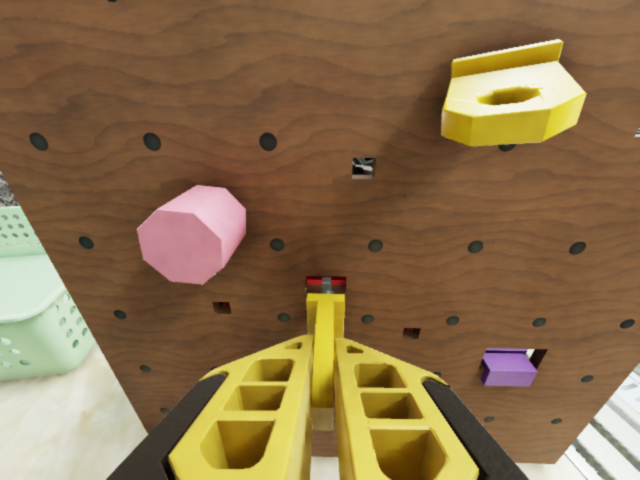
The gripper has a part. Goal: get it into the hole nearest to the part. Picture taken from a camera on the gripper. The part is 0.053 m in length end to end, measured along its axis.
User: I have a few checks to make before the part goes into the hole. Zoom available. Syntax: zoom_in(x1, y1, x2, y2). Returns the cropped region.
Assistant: zoom_in(240, 240, 410, 410)
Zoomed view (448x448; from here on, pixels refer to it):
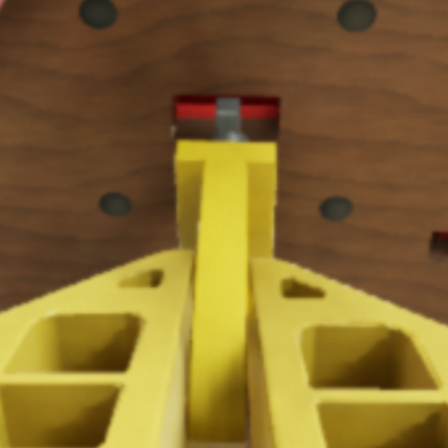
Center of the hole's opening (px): [226, 117]
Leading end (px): [228, 134]
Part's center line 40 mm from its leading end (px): [220, 358]
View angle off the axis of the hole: 38°
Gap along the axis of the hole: 1 mm
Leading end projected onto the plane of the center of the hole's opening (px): [228, 130]
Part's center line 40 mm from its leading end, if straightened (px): [226, 349]

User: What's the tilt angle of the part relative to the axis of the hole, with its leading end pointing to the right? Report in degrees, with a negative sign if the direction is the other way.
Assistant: 1

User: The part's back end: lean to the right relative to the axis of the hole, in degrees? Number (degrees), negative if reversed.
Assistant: -1

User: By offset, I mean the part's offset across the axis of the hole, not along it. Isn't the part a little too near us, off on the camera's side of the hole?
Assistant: No

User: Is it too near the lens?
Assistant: No

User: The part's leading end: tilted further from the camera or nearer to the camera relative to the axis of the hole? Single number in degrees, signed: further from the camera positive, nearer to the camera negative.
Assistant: -2

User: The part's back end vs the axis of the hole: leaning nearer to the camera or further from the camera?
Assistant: Further
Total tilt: 3°
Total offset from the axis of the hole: 3 mm
